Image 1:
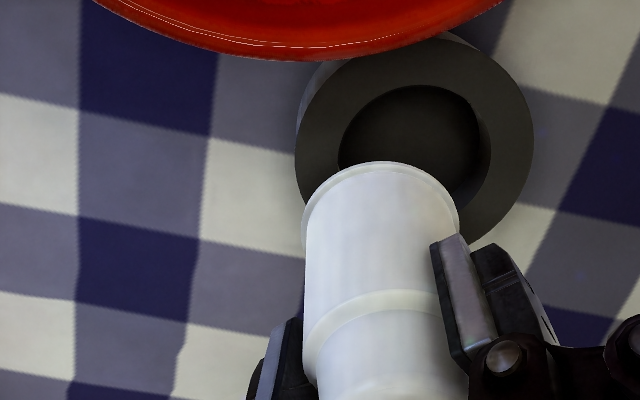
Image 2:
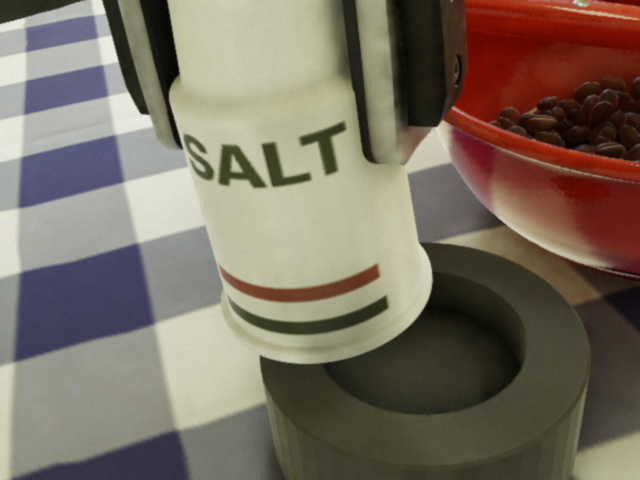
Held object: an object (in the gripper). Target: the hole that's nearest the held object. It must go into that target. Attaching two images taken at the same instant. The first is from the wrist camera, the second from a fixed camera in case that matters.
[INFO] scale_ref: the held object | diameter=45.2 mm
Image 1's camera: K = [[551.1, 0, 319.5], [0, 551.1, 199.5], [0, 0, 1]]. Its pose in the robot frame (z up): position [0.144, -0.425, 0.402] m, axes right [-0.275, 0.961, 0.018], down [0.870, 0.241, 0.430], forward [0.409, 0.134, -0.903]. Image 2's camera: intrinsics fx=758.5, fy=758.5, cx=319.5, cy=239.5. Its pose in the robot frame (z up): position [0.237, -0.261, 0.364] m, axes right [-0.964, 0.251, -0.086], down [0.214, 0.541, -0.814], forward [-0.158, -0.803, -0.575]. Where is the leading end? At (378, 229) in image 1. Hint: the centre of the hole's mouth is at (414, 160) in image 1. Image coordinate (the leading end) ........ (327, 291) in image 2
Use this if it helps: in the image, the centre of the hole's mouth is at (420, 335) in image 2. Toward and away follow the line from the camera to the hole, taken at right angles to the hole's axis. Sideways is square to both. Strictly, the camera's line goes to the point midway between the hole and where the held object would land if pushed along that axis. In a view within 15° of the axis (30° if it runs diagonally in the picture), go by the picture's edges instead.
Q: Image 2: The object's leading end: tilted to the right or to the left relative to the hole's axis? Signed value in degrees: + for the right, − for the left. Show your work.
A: Leading end at (327, 291)
50 mm back along its center line: (277, 75)
If it were straight, that would be at (304, 71)
The difference has a component of 26.2 px to the left
At about 5.64 px/mm, that's 26.2 / 5.64 = 4.6 mm
Its tail end leans asin(4.6 / 50) = 5° that way, so its leading end points to the right
Answer: 5

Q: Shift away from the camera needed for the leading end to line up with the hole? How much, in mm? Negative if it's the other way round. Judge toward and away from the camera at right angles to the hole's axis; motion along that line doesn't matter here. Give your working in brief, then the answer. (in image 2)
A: Image 2: leading end at (327, 291), hole at (420, 335)
Image 1: leading end at (378, 229), hole at (414, 160)
Let g be the gap along the axis, d the offset away from image 2's camera, and s the offset to the right in image 2
s ≈ -19.6 mm
In image 2 it looks 9.3 mm out along the axis: 0.74 g + 0.68 d + 0.05 s = 9.3
In image 1 it looks 13.6 mm out along the axis: 0.4 g - 0.78 d - 0.47 s = 13.6
Solving: g = 13.0 mm, d = 1.0 mm
Answer: -1.0

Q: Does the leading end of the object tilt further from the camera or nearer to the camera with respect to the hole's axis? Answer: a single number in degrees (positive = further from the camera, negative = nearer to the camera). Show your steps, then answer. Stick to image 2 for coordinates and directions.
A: If it were straight, the object would be seen about 51° from end-on
It's seen about 51° from end-on
Its tail end leans 51 - 51 = 0°
Answer: 0
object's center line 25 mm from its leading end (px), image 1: (385, 283)
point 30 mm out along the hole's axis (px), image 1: (434, 204)
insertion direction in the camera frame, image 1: [-0.02, -0.43, 0.90]
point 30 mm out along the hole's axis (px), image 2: (418, 223)
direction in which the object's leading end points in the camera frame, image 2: [0.18, 0.80, 0.57]
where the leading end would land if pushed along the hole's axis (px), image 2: (331, 335)
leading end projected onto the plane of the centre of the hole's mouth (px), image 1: (374, 209)

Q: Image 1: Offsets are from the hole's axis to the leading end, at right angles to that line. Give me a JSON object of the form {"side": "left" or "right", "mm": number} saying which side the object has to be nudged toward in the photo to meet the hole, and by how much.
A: {"side": "right", "mm": 16.2}

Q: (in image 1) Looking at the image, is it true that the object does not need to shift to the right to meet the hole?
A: No
